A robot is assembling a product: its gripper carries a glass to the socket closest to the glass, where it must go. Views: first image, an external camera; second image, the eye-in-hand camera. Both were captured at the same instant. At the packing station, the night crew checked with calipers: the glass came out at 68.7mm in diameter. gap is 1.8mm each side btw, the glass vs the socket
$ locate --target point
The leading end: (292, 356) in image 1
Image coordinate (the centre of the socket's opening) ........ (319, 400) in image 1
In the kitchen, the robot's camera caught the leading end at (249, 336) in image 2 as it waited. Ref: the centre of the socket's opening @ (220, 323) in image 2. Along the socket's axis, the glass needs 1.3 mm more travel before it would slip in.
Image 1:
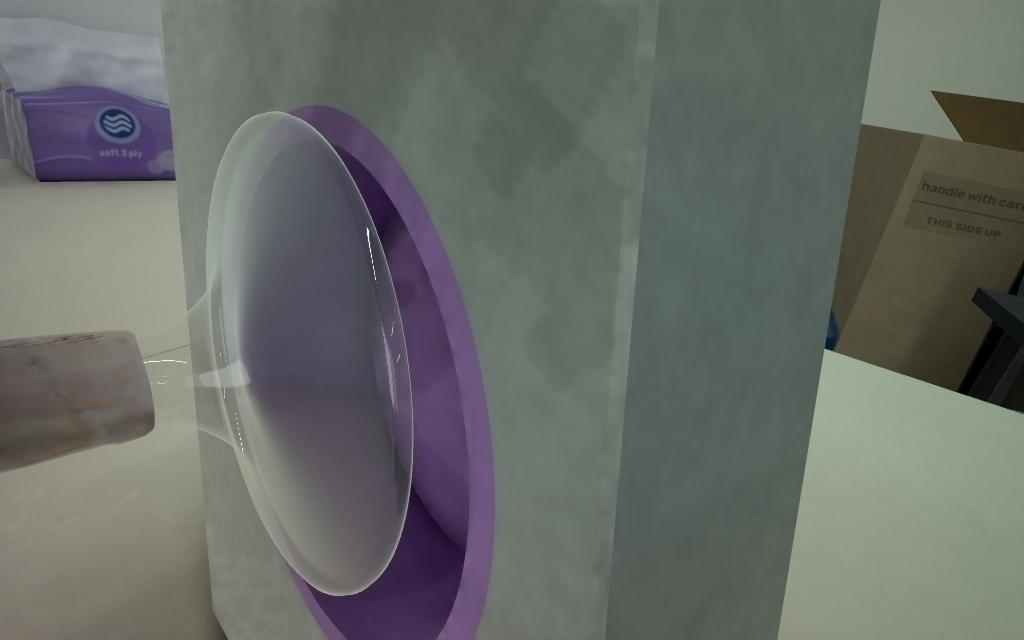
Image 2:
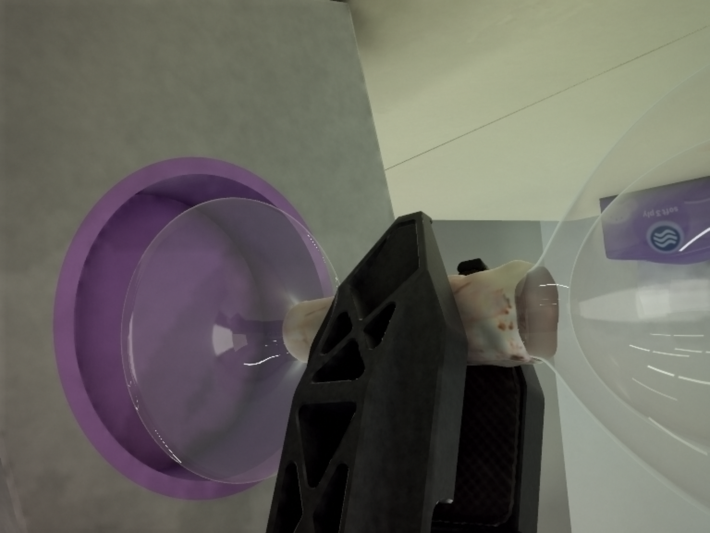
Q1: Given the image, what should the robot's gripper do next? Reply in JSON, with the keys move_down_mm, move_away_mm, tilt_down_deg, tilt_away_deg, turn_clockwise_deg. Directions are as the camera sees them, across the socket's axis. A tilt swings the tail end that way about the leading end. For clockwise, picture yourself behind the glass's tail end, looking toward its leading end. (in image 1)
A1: {"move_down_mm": 7.0, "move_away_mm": -4.2, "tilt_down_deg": -1, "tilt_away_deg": 0, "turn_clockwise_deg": 0}
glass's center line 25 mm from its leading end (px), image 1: (89, 390)
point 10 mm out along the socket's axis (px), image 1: (247, 415)
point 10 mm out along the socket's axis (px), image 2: (247, 320)
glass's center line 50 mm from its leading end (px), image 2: (410, 323)
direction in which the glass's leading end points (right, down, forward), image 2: [-0.74, 0.12, 0.67]
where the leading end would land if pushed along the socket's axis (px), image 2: (245, 337)
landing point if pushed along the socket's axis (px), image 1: (300, 355)
